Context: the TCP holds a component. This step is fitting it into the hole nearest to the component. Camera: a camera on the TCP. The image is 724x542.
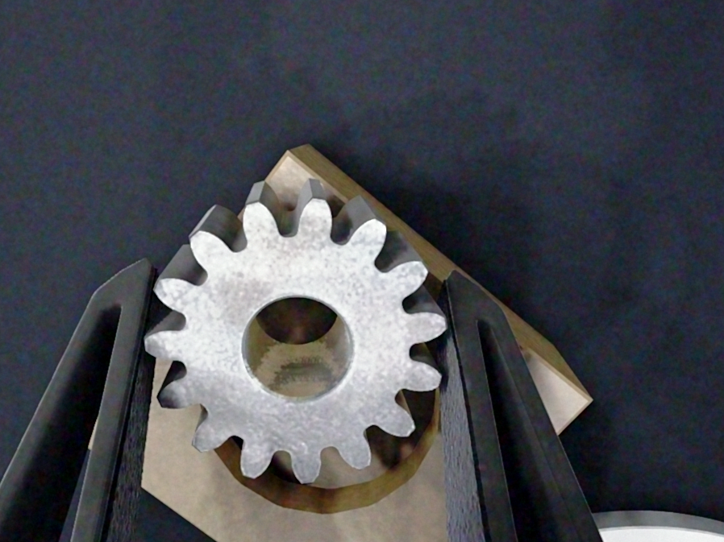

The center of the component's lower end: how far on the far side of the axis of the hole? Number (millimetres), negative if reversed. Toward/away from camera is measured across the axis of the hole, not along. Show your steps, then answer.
Leading end at (296, 303), hole at (318, 406)
Gap along the axis ≈ 4.4 mm
Pushed straight in, it lands at (299, 297)
Its miss has a component of 97.0 px towards the camera
Scale that way ≈ 5.26 px/mm
Offset = 97.0 / 5.26 = 18.4 mm
=> -18.4
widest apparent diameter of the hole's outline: 240 px
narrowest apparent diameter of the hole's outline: 223 px
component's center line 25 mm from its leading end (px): (297, 349)
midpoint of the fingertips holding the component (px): (296, 290)
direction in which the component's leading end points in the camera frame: [-0.05, -0.30, 0.95]
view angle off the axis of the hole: 22°
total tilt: 7°
